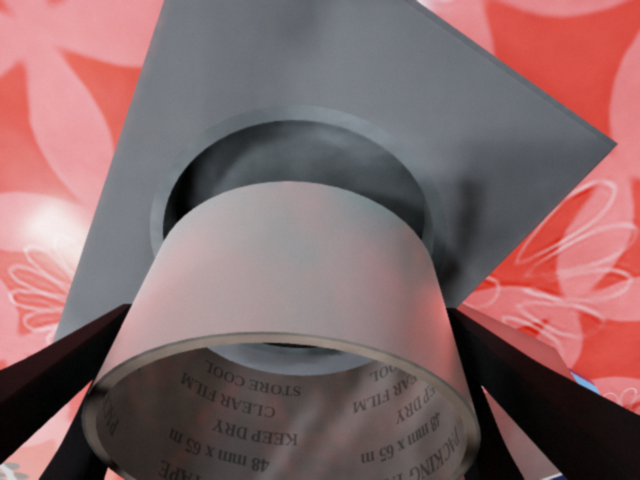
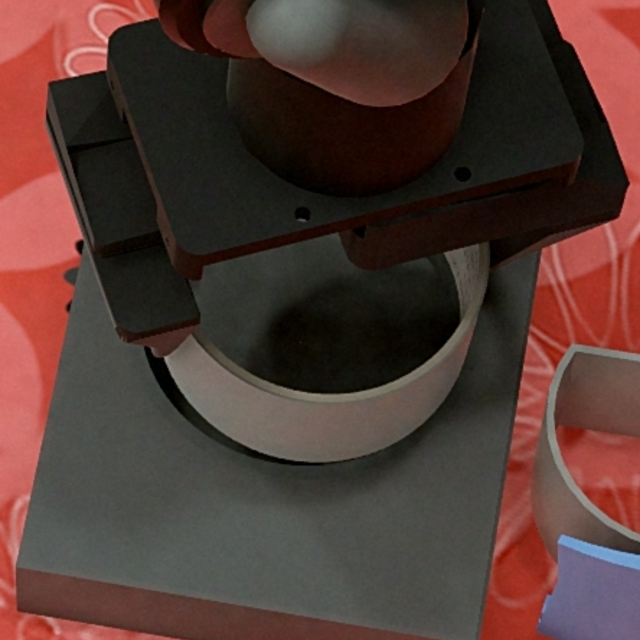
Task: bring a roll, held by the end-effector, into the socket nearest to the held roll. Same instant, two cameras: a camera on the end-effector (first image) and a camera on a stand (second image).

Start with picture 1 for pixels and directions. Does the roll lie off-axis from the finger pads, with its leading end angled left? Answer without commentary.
No
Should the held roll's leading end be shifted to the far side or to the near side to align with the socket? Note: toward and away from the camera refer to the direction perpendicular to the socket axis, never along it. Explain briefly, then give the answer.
Picture 1: leading end at [296, 300], socket at [298, 253]
Picture 2: leading end at [313, 312], socket at [303, 318]
Let g be the gap along the axis, d the offset away from picture 1's camera, and s the offset to the right in picture 1
s ≈ 0.4 mm
In picture 1 it looks 14.2 mm out along the axis: 0.56 g + 0.83 d = 14.2
In picture 2 it looks 1.8 mm out along the axis: 0.45 g - 0.84 d + 0.31 s = 1.8
Solving: g = 15.8 mm, d = 6.5 mm
Final answer: Near side
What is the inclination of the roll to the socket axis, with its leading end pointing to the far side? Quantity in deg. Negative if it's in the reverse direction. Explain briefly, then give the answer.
Leading end at [296, 300]
30 mm back along its center line: [288, 391]
If it were straight, that would be at [289, 383]
The difference has a component of 9.4 px to the far side
At about 2.73 px/mm, that's 9.4 / 2.73 = 3.4 mm
Its rear end leans asin(3.4 / 30) = 7° that way, so its leading end points to the near side
Final answer: -7
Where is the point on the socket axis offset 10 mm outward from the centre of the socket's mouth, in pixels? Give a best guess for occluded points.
[297, 271]
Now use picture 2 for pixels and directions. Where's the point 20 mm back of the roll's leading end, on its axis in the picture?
[319, 285]
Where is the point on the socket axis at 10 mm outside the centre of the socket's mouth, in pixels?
[304, 301]
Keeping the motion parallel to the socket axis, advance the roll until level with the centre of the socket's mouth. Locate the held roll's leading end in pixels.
[310, 339]
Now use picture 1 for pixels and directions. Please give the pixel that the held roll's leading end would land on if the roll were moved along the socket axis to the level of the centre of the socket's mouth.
[298, 269]
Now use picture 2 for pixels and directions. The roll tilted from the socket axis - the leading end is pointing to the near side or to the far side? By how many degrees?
6 degrees to the far side
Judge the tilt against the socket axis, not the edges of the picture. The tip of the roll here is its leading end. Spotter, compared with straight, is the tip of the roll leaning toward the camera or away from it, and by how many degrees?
Away from the camera, 6°
